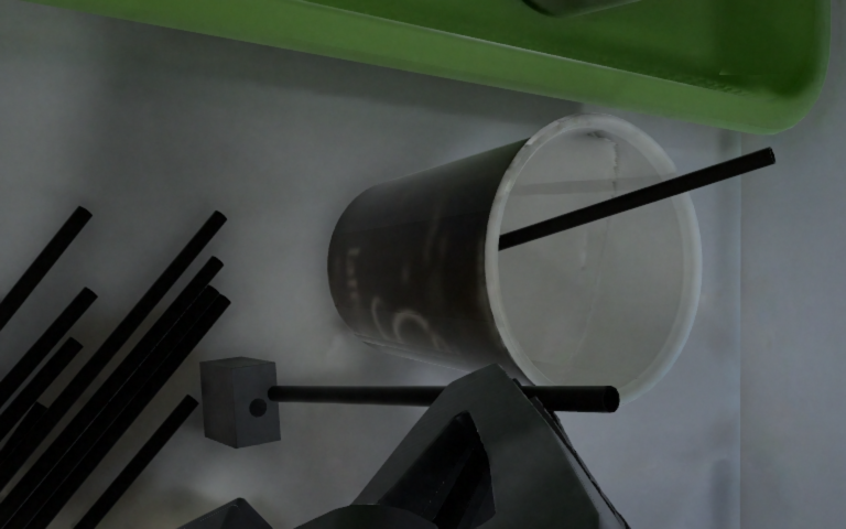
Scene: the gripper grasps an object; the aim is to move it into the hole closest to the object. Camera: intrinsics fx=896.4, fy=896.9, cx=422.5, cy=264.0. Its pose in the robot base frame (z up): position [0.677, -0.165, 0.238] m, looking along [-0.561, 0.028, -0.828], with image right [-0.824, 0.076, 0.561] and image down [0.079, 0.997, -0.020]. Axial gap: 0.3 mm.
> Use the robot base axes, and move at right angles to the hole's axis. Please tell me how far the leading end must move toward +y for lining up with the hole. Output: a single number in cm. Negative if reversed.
+0.29
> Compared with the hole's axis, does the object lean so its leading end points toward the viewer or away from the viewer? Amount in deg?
0.8° toward
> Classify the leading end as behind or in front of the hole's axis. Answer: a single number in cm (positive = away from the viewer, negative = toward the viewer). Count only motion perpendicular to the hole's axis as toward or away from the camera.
+0.33
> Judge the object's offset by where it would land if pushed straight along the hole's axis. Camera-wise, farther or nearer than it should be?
Farther
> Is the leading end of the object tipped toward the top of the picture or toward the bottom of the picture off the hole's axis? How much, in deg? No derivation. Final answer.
5.5° down
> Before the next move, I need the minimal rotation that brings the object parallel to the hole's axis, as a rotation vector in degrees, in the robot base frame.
[-5, 3, 0]
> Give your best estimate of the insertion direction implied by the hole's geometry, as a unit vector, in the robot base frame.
[0.00, 0.00, -1.00]
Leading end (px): [274, 393]
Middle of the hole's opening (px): [258, 407]
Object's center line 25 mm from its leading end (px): [323, 394]
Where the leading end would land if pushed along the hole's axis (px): [274, 393]
